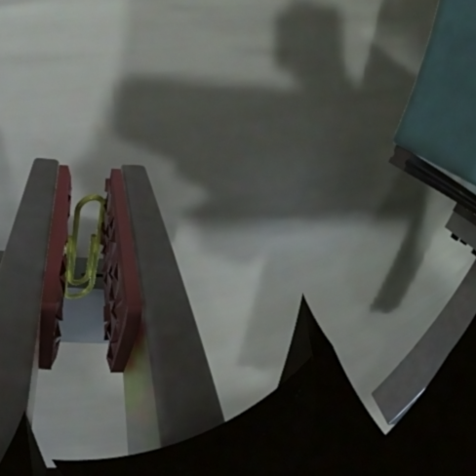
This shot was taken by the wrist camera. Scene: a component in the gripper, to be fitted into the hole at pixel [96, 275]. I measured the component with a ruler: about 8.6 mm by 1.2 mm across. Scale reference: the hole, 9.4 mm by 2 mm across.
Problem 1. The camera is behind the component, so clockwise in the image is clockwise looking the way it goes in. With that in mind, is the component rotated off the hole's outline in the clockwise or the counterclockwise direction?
It's rotated off in the counterclockwise direction.
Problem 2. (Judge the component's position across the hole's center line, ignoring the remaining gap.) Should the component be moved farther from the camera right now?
Yes
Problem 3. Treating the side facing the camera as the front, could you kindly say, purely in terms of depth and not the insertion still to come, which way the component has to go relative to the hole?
Toward the back
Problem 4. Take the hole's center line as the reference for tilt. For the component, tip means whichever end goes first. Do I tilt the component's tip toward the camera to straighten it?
Yes.
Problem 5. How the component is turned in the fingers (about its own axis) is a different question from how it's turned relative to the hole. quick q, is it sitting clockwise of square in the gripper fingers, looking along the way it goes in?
no
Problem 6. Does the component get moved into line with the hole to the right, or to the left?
right
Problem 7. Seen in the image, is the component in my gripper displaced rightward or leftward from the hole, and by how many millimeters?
Leftward, 4.6 mm
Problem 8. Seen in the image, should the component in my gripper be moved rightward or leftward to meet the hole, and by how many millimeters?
Rightward, 4.6 mm
